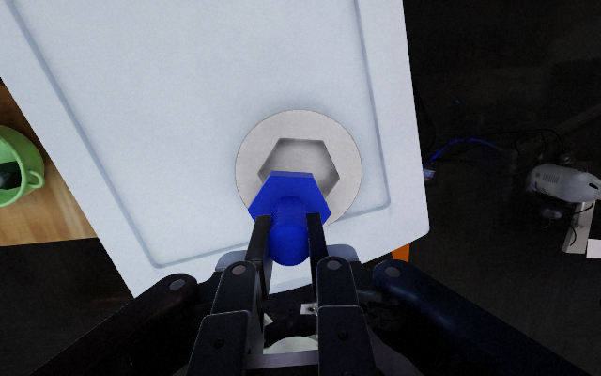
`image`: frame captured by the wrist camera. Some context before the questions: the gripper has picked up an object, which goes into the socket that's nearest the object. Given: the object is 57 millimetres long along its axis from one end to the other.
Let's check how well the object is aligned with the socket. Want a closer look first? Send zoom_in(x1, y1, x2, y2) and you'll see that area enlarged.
zoom_in(200, 100, 410, 310)
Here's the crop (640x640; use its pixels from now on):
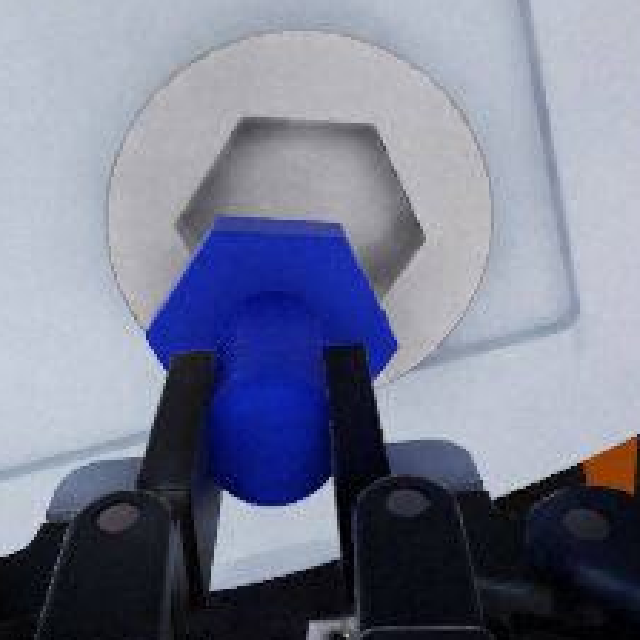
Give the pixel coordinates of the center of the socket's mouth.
(301, 232)
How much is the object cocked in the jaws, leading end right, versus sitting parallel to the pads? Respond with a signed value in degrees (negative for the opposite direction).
-1
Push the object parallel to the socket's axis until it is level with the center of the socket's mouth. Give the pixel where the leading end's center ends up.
(273, 300)
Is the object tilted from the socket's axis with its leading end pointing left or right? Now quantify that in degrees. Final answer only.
0°
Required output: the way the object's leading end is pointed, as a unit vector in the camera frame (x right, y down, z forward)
[-0.04, -0.30, 0.95]
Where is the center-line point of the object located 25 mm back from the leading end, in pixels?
(273, 365)
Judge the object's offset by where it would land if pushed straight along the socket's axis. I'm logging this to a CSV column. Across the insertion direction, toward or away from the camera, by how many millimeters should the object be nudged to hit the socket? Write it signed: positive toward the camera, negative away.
16
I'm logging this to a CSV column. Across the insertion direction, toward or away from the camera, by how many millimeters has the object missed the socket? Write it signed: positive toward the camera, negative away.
-16
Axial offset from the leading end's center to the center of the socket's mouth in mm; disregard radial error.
11 mm
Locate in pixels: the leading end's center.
(273, 318)
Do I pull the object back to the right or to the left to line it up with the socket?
right
